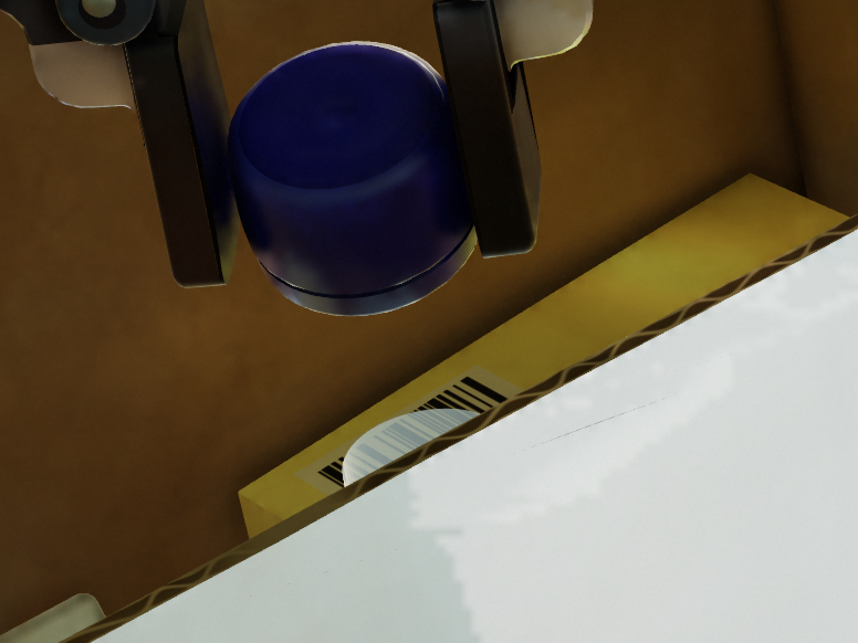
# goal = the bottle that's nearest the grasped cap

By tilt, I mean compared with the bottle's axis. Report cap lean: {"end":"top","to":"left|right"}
{"end":"top","to":"left"}
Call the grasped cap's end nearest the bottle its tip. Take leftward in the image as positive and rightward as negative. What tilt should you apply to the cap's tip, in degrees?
3°
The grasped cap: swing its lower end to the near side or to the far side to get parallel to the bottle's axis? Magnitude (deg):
15 deg to the near side
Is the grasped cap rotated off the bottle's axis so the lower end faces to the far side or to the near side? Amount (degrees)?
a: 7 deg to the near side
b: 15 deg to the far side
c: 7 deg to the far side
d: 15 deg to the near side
b
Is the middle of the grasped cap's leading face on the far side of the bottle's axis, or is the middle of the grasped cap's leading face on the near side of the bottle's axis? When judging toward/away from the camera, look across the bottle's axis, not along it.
Far side
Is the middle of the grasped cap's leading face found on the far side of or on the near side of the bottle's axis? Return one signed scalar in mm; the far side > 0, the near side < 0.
+8
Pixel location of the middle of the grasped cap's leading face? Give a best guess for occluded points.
[371, 232]
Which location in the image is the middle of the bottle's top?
[426, 457]
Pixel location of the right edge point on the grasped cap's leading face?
[483, 204]
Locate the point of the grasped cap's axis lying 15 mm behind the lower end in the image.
[347, 154]
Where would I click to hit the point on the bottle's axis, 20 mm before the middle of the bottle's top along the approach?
[401, 334]
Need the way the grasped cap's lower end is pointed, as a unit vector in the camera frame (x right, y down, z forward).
[0.20, 0.65, 0.73]
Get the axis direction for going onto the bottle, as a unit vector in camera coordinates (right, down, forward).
[0.17, 0.83, 0.54]
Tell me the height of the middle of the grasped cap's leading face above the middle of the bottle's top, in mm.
31
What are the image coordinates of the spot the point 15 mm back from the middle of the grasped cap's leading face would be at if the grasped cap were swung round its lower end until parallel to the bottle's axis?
[351, 134]
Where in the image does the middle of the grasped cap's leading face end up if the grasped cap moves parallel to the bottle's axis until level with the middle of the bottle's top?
[411, 427]
